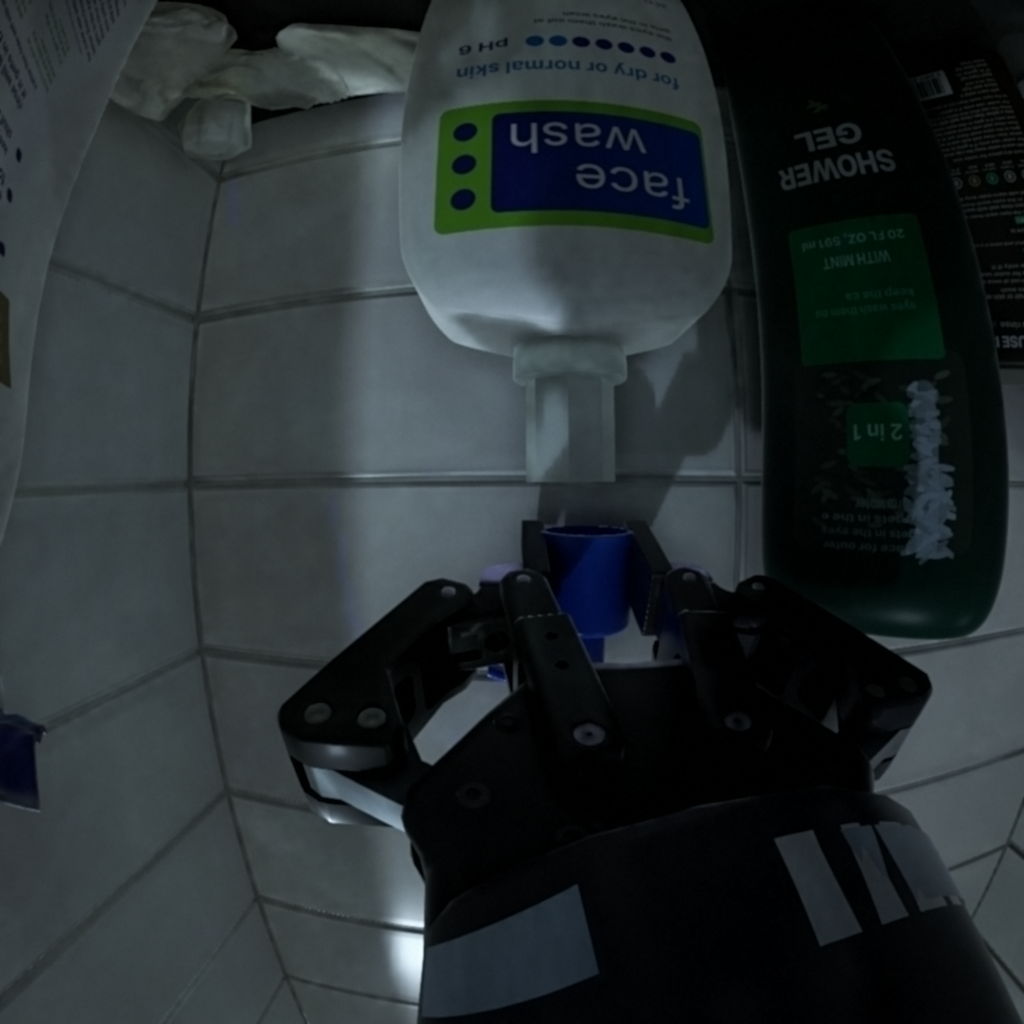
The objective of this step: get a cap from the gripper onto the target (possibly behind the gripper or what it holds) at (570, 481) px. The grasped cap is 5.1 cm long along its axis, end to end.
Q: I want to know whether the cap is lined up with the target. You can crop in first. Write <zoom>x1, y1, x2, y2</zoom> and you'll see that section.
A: <zoom>480, 460, 700, 680</zoom>
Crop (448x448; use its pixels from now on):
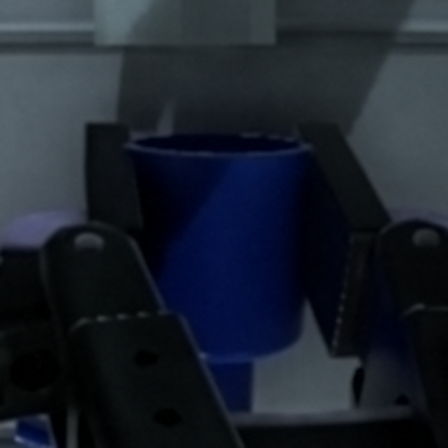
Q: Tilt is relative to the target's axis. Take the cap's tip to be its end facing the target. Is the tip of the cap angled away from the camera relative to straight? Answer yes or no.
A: no
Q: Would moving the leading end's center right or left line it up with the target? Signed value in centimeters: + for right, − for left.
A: -0.47
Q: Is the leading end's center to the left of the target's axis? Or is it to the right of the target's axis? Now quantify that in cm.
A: right, 0.47 cm
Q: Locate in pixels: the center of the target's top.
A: (184, 44)
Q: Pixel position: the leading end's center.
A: (217, 143)
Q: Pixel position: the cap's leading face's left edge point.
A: (118, 141)
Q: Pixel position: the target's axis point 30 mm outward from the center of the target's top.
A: (184, 258)
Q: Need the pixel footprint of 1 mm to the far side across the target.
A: 0.1
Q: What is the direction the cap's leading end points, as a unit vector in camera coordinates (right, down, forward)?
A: [0.00, -1.00, -0.08]
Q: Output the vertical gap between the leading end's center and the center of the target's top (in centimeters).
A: 1.51 cm
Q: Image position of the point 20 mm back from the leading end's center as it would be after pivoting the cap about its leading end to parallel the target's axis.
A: (215, 270)
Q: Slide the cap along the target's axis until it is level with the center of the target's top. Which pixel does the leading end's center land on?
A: (217, 45)
